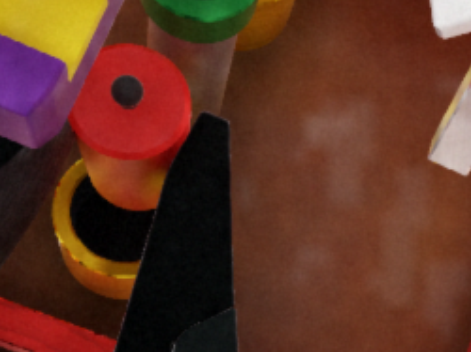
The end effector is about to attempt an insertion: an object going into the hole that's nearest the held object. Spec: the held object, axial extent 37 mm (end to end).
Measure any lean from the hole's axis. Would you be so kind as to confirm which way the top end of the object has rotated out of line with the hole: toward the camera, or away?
Toward

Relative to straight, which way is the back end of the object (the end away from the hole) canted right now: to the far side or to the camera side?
Camera side

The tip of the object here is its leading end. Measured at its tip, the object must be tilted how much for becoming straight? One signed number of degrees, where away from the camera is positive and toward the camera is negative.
-4.0°

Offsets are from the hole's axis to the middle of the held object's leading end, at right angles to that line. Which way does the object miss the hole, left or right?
right

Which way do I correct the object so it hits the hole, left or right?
left

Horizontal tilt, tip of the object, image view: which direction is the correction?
Left

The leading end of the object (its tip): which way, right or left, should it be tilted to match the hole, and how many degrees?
Left, 2.3°

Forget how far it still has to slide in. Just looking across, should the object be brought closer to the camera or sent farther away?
closer

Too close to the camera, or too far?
Too far.
